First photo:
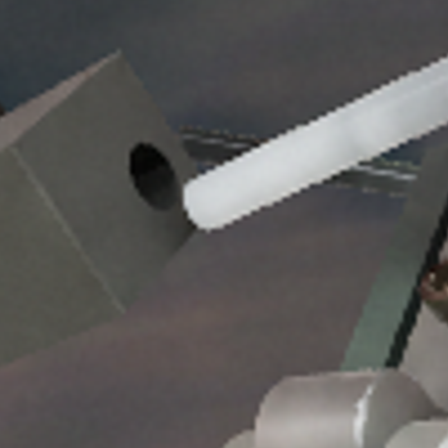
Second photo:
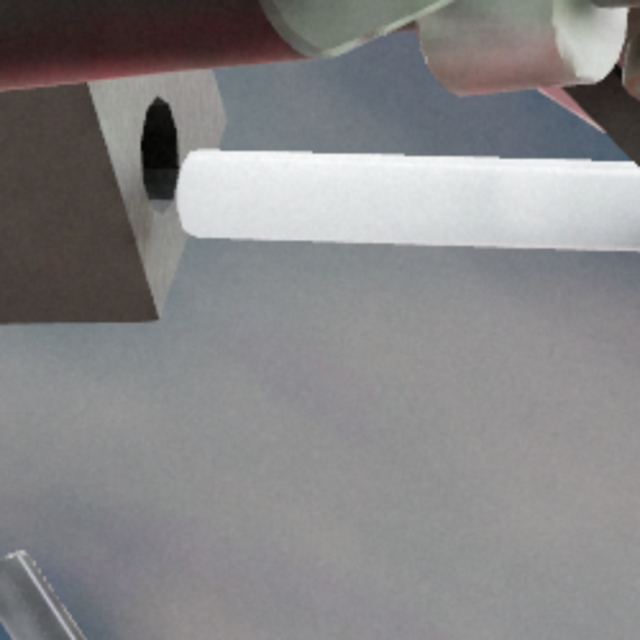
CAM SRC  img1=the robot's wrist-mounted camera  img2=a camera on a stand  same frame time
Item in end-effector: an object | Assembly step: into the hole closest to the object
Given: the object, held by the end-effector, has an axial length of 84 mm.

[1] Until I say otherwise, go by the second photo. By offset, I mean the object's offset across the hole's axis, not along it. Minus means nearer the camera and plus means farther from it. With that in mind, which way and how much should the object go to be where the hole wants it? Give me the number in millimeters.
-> +5 mm
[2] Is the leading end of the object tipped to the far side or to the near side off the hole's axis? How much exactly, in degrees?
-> near side, 1°
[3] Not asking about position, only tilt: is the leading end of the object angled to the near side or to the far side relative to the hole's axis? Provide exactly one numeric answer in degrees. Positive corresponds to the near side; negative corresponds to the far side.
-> 1
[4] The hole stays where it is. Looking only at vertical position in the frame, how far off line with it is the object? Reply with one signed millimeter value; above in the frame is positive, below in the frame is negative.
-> -3 mm
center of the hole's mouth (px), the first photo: [153, 176]
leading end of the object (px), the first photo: [197, 206]
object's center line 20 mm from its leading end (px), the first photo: [329, 145]
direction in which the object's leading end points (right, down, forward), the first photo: [-0.78, 0.32, 0.54]
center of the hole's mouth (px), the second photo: [160, 155]
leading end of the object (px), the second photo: [186, 193]
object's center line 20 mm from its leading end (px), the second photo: [442, 201]
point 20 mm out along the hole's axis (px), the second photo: [410, 149]
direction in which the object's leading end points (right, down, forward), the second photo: [-0.95, -0.04, 0.30]
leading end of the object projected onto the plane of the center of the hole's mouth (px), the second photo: [140, 194]
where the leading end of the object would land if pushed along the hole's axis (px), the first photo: [175, 217]
